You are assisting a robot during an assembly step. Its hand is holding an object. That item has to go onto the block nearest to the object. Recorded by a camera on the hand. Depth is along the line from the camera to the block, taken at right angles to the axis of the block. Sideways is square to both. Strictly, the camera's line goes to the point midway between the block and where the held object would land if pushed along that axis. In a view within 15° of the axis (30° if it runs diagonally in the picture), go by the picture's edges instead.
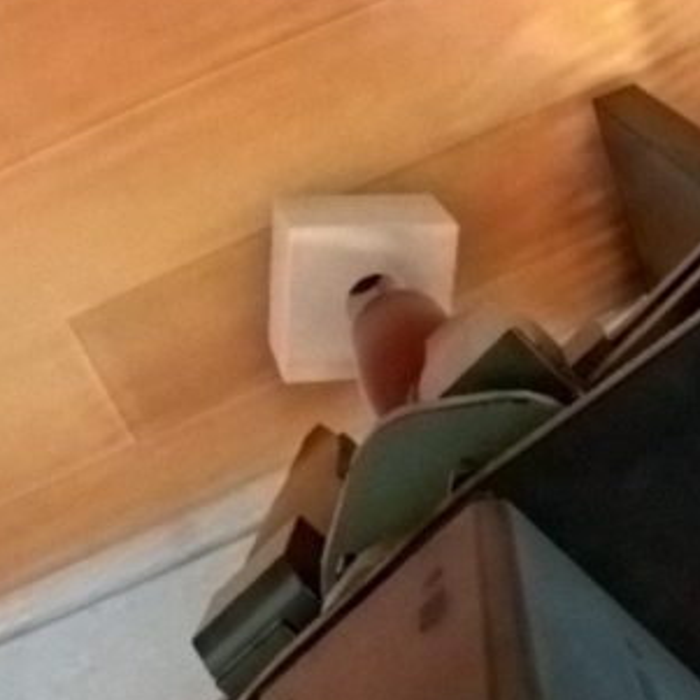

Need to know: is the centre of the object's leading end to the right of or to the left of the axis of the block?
right
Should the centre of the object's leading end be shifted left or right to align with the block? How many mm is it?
1.7 mm left
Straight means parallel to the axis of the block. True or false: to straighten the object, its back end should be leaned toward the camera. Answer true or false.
false
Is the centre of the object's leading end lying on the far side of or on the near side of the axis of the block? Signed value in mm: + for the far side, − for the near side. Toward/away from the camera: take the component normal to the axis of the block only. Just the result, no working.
4.1
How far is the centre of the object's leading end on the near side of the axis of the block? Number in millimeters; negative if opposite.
-4.1
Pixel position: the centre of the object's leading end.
[399, 334]
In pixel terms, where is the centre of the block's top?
[370, 305]
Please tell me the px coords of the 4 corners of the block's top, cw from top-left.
[288, 228], [460, 223], [445, 375], [283, 384]
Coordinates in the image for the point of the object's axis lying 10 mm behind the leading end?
[411, 358]
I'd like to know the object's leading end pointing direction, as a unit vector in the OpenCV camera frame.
[-0.20, -0.40, 0.89]
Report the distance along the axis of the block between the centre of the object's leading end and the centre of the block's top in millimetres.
6.6 mm
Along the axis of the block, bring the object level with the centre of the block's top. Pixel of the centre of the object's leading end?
[389, 317]
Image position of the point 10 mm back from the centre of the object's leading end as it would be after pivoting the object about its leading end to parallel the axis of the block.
[415, 360]
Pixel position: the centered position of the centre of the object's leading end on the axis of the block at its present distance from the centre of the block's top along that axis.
[380, 321]
